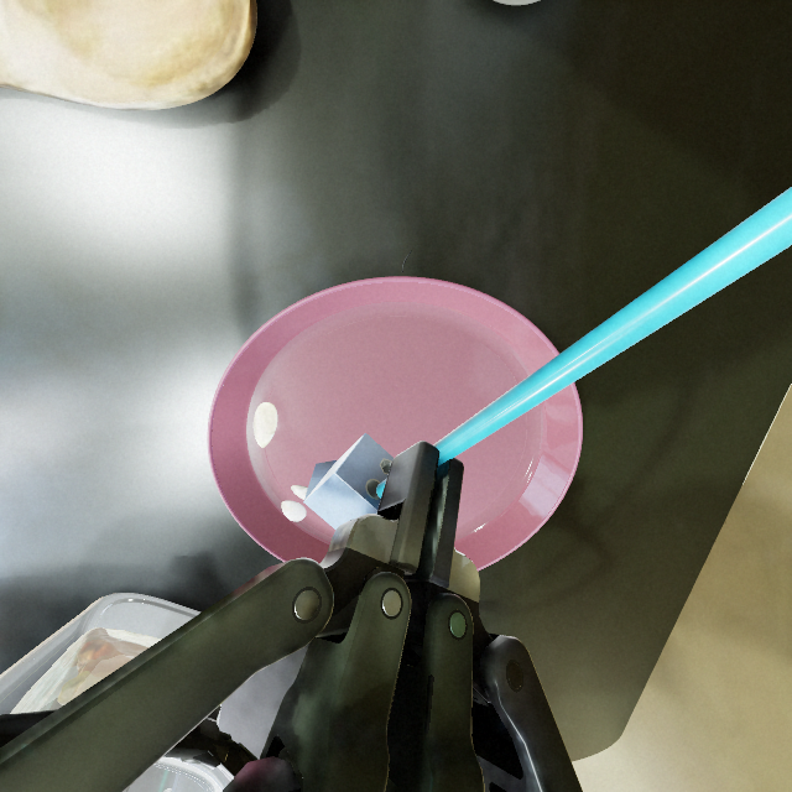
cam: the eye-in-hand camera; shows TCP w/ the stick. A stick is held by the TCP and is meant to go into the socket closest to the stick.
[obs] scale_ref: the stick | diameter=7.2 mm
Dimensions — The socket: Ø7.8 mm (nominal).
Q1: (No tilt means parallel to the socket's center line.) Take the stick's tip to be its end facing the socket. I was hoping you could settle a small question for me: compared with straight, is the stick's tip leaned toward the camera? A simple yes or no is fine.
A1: No

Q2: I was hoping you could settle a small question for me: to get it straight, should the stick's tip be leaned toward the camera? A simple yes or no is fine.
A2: Yes

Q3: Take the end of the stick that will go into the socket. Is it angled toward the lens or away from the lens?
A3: Away from the lens

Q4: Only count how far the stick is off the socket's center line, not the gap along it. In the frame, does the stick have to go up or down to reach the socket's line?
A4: It has to go up in the frame.
